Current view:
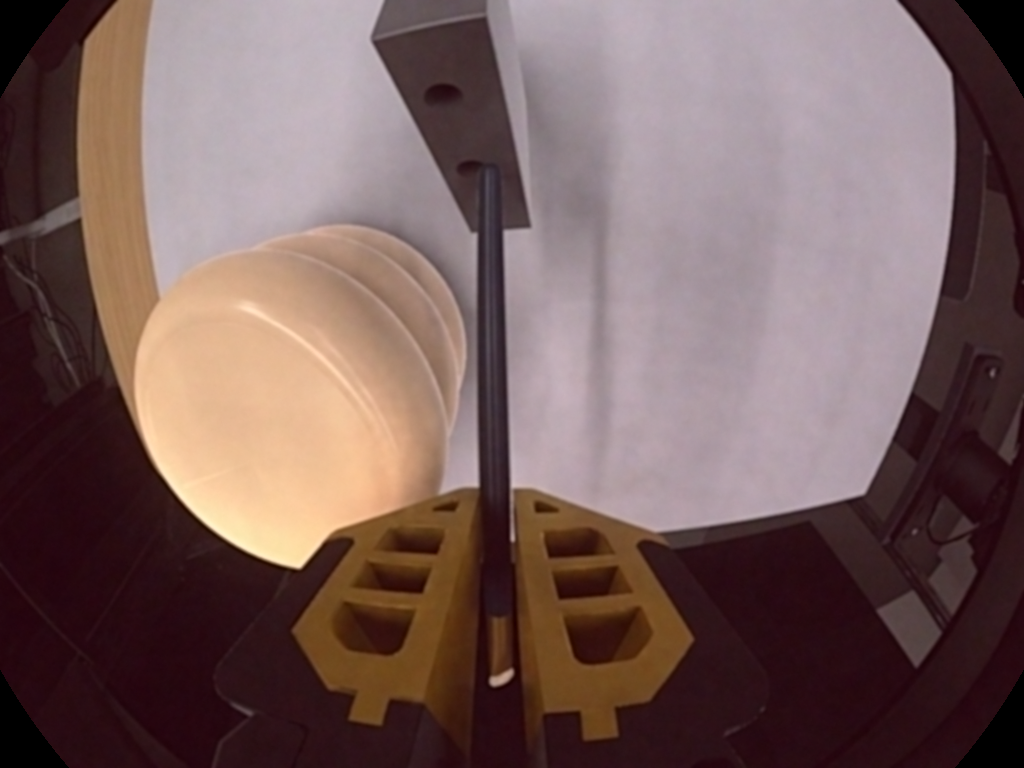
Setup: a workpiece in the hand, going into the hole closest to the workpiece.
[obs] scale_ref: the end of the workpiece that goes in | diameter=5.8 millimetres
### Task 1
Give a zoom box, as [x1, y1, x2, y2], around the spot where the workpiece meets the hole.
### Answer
[360, 70, 590, 300]
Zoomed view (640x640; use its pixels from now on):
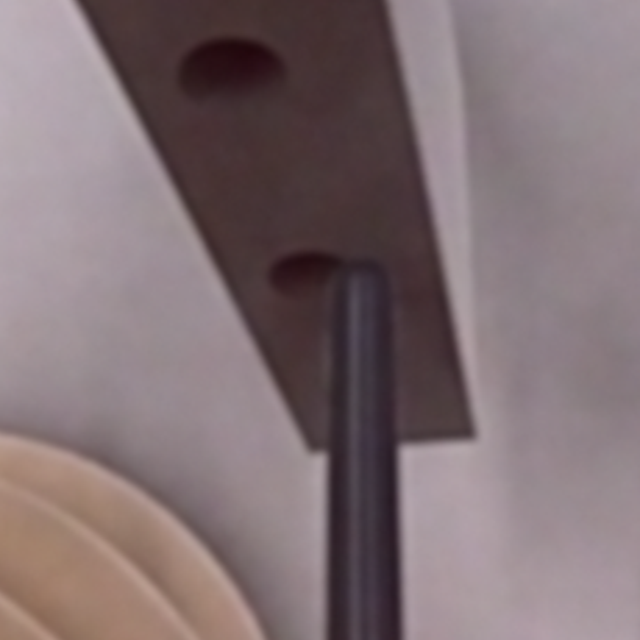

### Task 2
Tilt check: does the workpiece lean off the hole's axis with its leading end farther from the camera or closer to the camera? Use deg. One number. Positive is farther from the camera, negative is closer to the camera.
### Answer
-25

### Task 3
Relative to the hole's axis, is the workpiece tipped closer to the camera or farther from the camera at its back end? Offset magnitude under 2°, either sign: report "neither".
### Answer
Farther

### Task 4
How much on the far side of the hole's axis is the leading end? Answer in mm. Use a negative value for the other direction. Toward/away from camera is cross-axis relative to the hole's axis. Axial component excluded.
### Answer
-6.5

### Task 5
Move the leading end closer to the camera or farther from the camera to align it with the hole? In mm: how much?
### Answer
Farther, 6.5 mm

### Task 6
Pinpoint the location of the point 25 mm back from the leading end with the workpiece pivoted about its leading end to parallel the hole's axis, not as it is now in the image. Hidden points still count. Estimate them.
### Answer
(361, 601)

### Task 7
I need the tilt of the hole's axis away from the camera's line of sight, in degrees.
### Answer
53°

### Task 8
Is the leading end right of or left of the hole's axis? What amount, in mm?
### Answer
Right, 3.5 mm

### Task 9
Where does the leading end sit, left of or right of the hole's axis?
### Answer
Right

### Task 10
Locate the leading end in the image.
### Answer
(362, 259)

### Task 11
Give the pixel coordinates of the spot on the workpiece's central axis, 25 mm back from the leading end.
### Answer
(364, 622)

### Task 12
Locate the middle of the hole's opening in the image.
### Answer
(311, 277)

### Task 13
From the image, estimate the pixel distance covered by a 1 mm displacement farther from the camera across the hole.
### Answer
7.9

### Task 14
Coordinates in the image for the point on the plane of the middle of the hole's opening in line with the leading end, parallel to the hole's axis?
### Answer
(362, 222)

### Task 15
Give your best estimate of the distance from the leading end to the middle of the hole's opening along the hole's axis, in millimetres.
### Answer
3.4 mm

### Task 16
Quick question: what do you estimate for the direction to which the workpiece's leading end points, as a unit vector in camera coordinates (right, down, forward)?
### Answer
[0.00, -0.95, -0.32]
